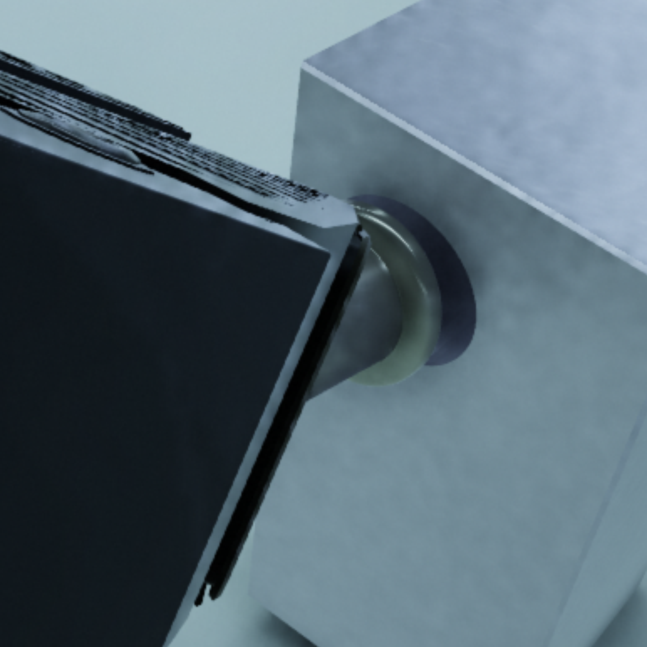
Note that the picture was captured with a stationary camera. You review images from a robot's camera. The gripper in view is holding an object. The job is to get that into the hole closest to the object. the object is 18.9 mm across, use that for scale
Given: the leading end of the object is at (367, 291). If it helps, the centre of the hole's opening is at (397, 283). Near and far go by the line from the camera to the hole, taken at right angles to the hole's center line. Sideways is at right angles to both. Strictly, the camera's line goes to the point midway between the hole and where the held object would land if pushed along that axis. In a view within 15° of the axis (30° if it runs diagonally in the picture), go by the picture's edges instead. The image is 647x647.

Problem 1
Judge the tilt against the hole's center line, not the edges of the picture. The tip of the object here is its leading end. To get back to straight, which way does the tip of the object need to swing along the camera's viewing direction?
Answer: Toward the camera
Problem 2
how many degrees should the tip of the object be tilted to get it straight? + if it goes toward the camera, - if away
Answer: +8°
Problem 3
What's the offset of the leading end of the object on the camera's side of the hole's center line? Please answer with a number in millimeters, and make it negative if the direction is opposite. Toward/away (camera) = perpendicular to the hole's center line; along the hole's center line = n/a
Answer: 1.3
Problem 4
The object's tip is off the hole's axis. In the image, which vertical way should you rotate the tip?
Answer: Up
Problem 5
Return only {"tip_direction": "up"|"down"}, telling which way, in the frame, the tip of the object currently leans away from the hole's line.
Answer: {"tip_direction": "down"}
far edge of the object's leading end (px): (313, 329)
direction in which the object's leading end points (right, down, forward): [0.52, -0.36, 0.78]
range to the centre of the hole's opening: 12.9 cm
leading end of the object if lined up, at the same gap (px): (368, 305)
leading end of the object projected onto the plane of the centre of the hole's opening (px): (397, 269)
